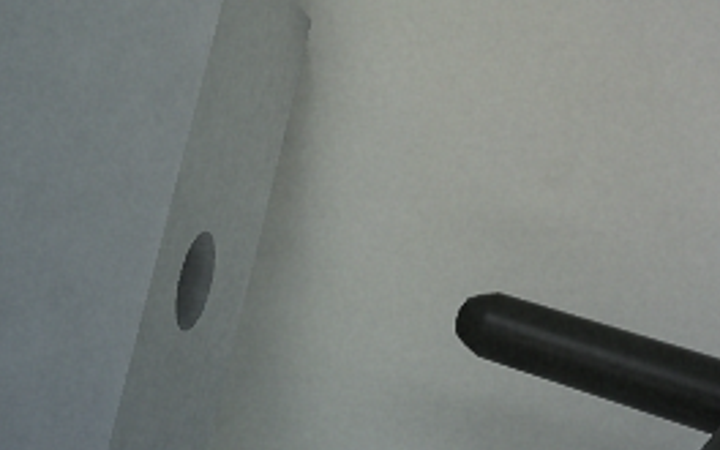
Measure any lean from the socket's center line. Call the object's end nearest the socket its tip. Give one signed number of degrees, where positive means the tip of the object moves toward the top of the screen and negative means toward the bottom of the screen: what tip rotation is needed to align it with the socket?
-7
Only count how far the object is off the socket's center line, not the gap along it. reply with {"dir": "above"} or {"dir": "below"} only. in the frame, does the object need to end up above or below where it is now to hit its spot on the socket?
{"dir": "below"}
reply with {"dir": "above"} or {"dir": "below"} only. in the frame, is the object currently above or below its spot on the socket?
{"dir": "above"}
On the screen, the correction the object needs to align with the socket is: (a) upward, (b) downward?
(b) downward
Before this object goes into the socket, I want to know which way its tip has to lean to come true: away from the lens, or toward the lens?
Away from the lens
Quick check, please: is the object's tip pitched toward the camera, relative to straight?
Yes
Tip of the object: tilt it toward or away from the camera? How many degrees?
Away, 5°
